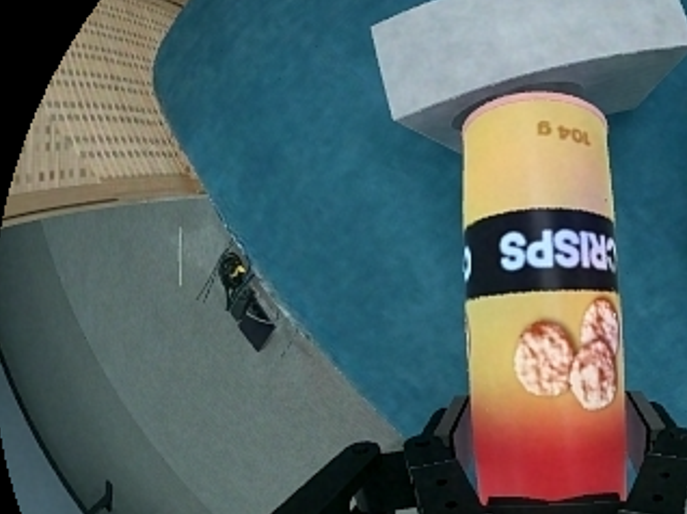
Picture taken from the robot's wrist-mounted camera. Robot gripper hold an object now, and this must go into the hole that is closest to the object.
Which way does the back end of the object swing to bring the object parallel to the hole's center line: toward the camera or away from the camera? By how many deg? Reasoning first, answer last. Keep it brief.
If it were straight, the object would be seen about 79° from end-on
It's seen about 60° from end-on
Its back end leans 79 - 60 = 19° toward the camera, so its leading end points away from the camera
=> 19° away

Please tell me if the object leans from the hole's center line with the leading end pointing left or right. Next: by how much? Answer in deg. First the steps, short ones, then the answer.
Leading end at [534, 131]
50 mm back along its center line: [540, 245]
If it were straight, that would be at [566, 243]
The difference has a component of 25.2 px left
At about 2.48 px/mm, that's 25.2 / 2.48 = 10.2 mm
Its back end leans asin(10.2 / 50) = 12° that way, so its leading end points right
=> 12° right

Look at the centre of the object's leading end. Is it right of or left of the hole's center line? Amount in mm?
4.2 mm right

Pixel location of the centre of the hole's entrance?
[517, 107]

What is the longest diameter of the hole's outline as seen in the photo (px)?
137

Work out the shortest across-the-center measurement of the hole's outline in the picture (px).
34

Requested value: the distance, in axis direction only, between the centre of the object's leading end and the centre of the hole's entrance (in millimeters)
17.8

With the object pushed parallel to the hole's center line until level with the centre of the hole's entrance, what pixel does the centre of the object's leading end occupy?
[523, 94]
